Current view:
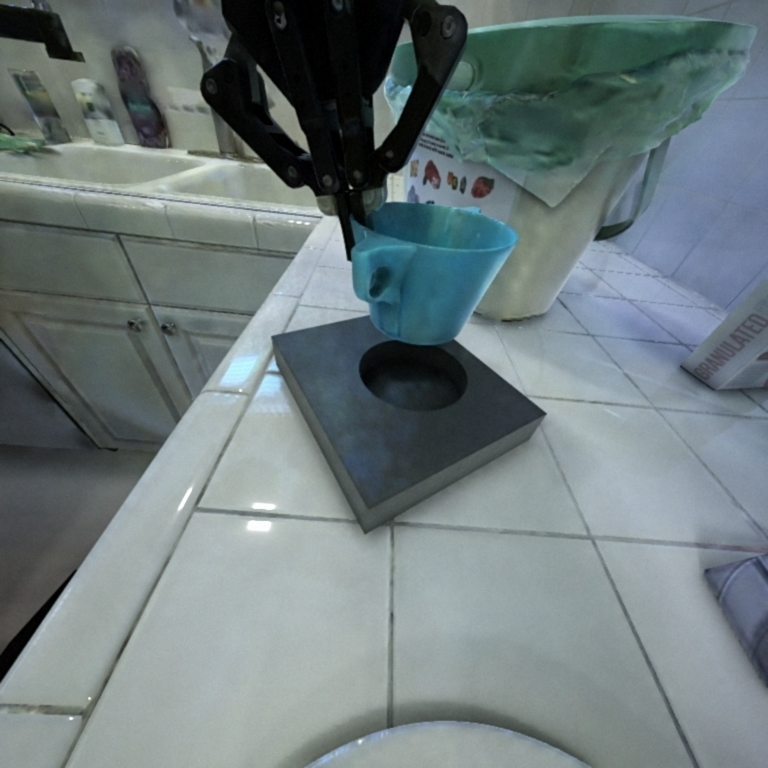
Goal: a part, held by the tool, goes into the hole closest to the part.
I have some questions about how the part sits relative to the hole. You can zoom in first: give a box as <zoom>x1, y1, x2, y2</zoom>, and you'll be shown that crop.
<zoom>230, 120, 570, 460</zoom>
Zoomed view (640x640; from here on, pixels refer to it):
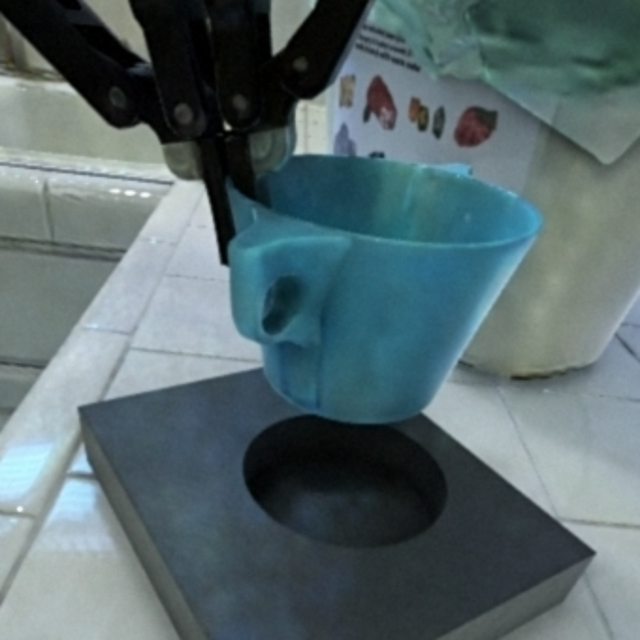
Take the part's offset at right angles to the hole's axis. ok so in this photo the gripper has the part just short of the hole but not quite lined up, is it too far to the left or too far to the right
too far to the left
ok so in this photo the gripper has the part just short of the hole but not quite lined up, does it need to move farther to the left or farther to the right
farther to the right
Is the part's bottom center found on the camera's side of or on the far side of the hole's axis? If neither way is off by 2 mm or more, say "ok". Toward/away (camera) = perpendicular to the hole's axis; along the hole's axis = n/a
Far side
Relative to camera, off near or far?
Far
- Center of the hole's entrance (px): (345, 471)
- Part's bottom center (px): (349, 376)
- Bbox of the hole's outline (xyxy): [242, 413, 447, 547]
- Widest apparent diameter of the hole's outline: 208 px
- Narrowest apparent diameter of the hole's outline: 130 px
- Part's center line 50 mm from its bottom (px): (374, 243)
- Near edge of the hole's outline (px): (331, 544)
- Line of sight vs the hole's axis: 51°
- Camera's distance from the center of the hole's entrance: 21.5 cm
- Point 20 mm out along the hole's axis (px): (354, 428)
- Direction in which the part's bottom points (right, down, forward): [-0.10, 0.74, 0.67]
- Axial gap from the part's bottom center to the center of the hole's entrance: 23.4 mm
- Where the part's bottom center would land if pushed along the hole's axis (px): (339, 425)
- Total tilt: 0°
